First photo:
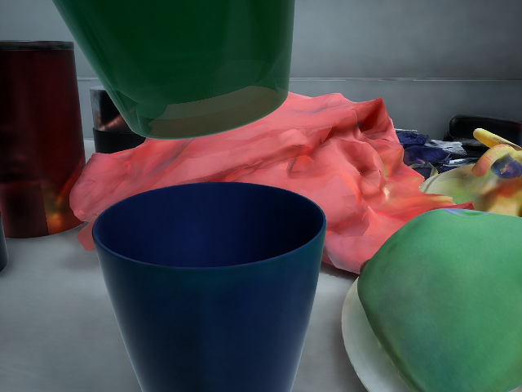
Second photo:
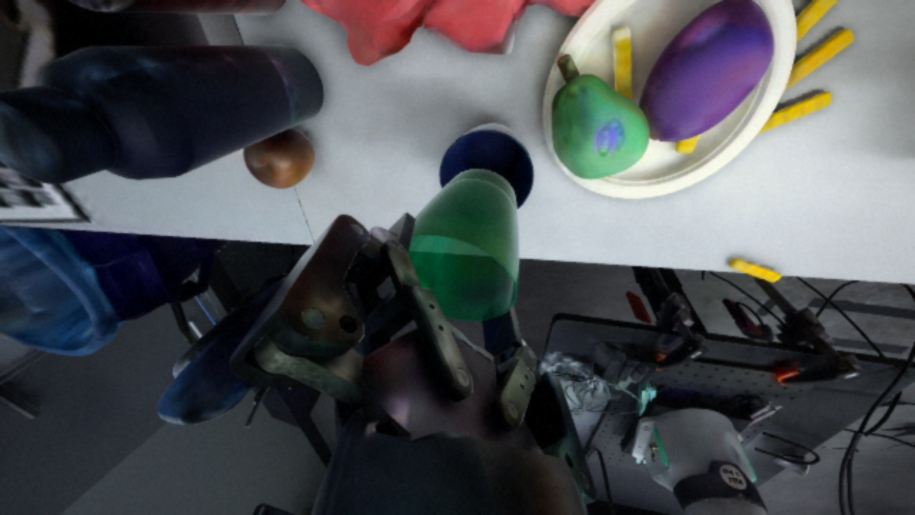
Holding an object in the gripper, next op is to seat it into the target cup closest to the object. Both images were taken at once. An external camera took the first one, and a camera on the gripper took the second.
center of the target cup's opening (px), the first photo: [212, 216]
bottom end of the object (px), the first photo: [209, 108]
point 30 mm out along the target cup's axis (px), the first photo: [208, 130]
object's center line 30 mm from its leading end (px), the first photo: [185, 8]
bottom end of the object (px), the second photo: [481, 198]
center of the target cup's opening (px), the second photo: [485, 178]
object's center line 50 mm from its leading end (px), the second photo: [464, 246]
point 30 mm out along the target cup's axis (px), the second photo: [481, 193]
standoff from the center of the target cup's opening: 37 mm
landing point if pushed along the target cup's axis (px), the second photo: [486, 179]
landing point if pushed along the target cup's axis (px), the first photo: [214, 217]

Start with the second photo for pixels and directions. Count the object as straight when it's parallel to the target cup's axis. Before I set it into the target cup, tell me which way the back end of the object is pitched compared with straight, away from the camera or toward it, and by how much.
Away from the camera by 14°

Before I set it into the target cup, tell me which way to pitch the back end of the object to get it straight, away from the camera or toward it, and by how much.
Toward the camera by 14°
